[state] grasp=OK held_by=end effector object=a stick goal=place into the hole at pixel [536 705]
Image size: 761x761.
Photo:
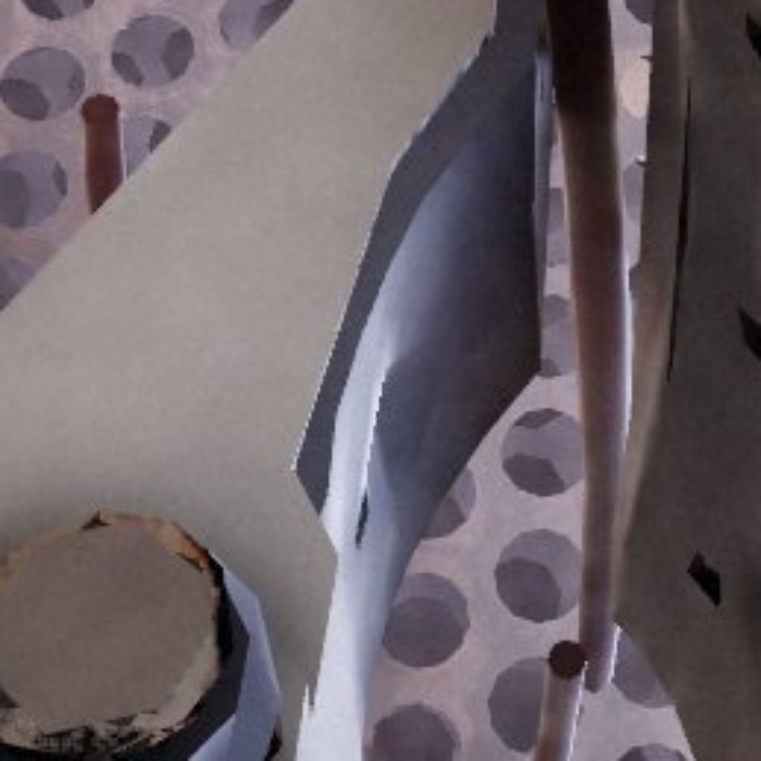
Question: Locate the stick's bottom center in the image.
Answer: x=594, y=674
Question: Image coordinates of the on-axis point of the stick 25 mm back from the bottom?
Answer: x=590, y=570
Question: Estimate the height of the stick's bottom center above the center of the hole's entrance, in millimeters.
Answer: 14.9 mm
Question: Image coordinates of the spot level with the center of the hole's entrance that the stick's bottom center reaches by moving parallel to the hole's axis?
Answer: x=580, y=728
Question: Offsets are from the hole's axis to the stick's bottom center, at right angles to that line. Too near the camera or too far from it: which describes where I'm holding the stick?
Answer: Too near the camera.
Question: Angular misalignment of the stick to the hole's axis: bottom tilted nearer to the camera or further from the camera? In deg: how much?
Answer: further, 1°
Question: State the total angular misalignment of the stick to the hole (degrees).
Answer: 5°
